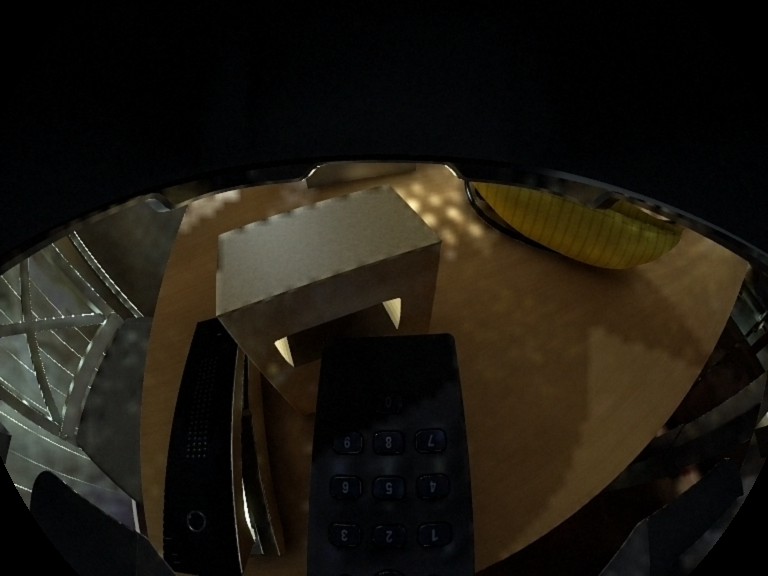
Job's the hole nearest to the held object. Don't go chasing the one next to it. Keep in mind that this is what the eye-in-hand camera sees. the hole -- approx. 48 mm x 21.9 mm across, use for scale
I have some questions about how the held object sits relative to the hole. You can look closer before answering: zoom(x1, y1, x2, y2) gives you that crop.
zoom(120, 136, 560, 576)
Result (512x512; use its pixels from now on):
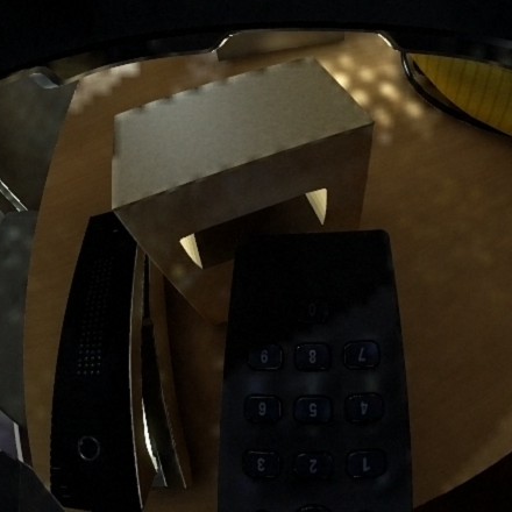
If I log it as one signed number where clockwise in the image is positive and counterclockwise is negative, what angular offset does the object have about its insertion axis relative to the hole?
-2°
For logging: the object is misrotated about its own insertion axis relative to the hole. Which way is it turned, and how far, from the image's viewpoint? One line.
counterclockwise 2 degrees
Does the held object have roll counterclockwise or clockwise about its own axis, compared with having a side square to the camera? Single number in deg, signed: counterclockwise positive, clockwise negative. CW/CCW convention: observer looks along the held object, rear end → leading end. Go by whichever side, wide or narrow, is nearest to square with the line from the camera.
3
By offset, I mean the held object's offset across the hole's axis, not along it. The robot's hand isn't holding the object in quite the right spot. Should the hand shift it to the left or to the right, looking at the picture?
It should shift it to the left.
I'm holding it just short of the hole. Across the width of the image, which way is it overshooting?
To the right.
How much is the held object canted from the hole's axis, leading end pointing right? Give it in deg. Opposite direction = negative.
23
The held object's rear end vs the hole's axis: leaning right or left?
left
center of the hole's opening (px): (258, 231)
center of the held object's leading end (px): (313, 245)
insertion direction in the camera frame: [-0.39, -0.68, 0.62]
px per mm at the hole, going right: 3.1
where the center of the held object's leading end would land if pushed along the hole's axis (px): (297, 214)
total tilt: 23°
